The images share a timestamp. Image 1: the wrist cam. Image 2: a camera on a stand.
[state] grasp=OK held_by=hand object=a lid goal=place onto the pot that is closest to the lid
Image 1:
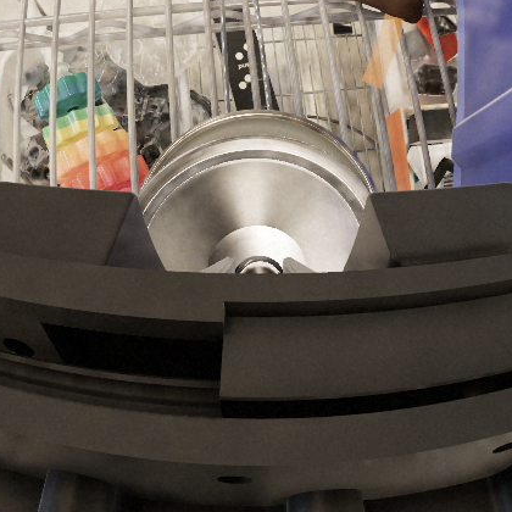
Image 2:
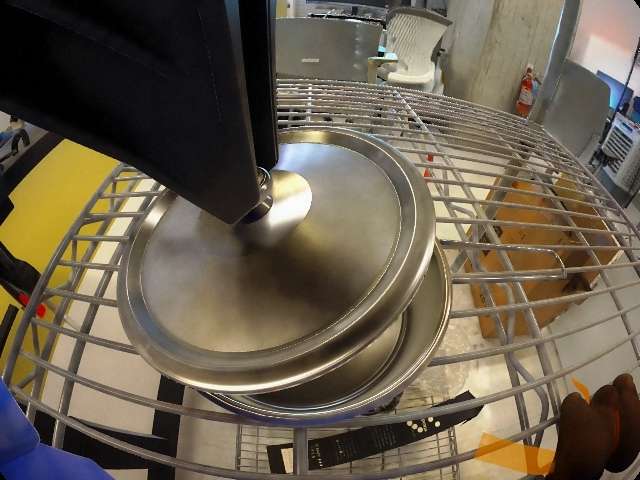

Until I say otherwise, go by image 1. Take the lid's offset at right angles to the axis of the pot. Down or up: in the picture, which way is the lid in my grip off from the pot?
down
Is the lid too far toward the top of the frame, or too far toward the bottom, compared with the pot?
Too far toward the bottom
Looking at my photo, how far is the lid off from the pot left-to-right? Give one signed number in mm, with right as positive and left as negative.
-3 mm
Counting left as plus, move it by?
-3 mm
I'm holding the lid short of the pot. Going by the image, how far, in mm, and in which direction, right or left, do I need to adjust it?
3 mm, right
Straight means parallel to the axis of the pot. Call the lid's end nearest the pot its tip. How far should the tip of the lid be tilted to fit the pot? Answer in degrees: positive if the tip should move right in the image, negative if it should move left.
+3°
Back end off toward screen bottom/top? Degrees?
Toward screen bottom, 13°
